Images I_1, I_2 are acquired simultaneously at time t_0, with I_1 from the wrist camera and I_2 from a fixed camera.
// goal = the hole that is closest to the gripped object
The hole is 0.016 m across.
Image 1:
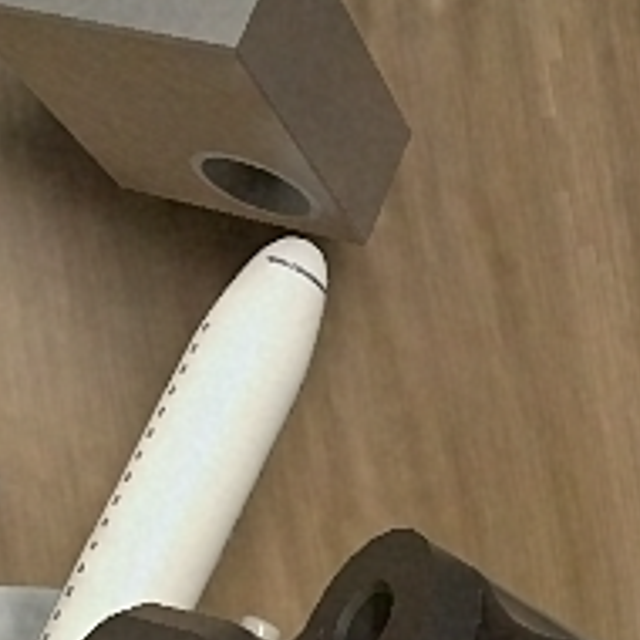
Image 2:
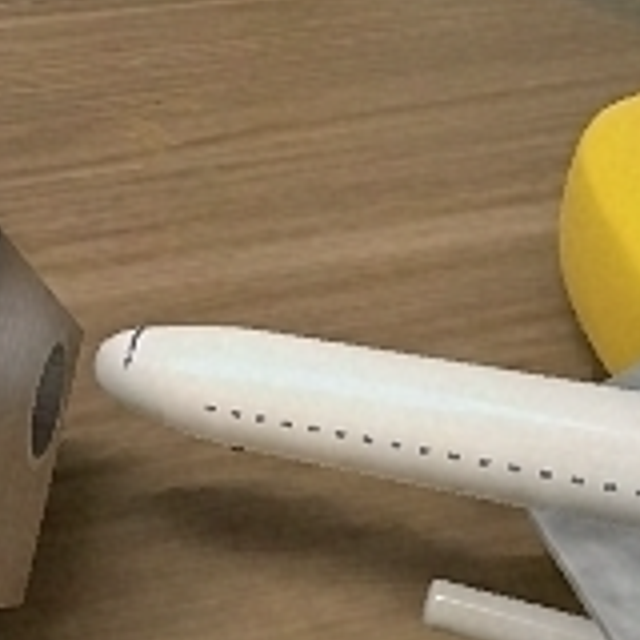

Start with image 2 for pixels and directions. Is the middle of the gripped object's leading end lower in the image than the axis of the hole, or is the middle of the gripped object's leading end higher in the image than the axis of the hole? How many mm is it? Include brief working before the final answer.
Leading end at [93, 360], hole at [49, 400]
Gap along the axis ≈ 3.6 mm
Pushed straight in, it lands at [68, 355]
Its miss has a component of 48.1 px up in the image
Scale that way ≈ 7.27 px/mm
Offset = 48.1 / 7.27 = 6.6 mm
Answer: higher, 6.6 mm
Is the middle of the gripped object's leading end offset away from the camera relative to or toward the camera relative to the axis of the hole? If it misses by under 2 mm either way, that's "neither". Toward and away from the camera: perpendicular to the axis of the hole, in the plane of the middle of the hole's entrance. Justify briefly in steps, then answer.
Image 2: leading end at [93, 360], hole at [49, 400]
Image 1: leading end at [307, 240], hole at [255, 187]
Let g be the gap along the axis, d the offset away from image 2's camera, and s the offset downward in image 2
s ≈ -6.6 mm
In image 2 it looks 4.9 mm out along the axis: 0.98 g + 0.22 d + 0.01 s = 4.9
In image 1 it looks 9.2 mm across the axis (right is positive): 0.59 d - 0.81 s = 9.2
Solving: g = 3.6 mm, d = 6.5 mm
Answer: away
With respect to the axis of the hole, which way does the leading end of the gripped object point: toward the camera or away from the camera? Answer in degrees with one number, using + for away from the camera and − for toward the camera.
6
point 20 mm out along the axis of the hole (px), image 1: [198, 320]
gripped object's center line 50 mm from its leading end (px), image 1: [144, 574]
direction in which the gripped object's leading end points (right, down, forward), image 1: [0.43, -0.85, 0.29]
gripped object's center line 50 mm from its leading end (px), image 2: [484, 433]
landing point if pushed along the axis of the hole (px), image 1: [316, 217]
